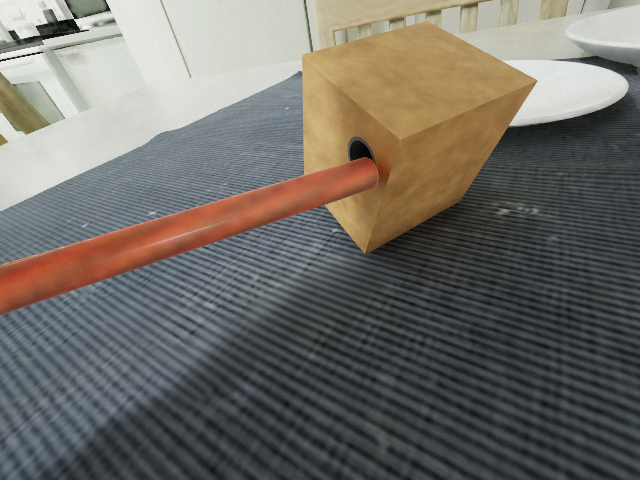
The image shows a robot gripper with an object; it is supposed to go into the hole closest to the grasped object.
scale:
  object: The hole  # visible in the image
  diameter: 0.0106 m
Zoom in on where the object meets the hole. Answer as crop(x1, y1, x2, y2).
crop(290, 90, 450, 250)
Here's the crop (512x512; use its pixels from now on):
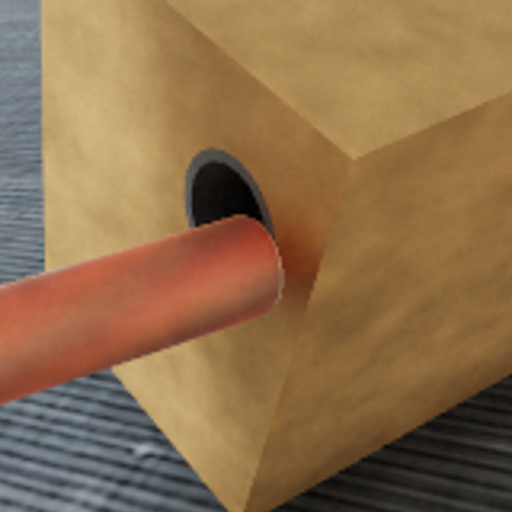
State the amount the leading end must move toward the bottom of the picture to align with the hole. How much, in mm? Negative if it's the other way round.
-4.1
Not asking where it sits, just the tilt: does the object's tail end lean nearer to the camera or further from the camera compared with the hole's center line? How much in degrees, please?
1 degree further
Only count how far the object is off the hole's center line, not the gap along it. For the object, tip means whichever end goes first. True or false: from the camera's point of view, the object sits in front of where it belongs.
True
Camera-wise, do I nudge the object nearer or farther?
farther
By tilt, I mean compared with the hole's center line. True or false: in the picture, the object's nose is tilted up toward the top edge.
False
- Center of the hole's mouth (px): (227, 222)
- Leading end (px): (254, 264)
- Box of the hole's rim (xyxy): [191, 161, 267, 280]
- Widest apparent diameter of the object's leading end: 103 px
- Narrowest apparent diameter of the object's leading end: 55 px
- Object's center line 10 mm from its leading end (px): (146, 299)
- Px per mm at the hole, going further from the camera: 6.3
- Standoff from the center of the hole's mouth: 2.7 mm
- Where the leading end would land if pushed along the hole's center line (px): (280, 252)
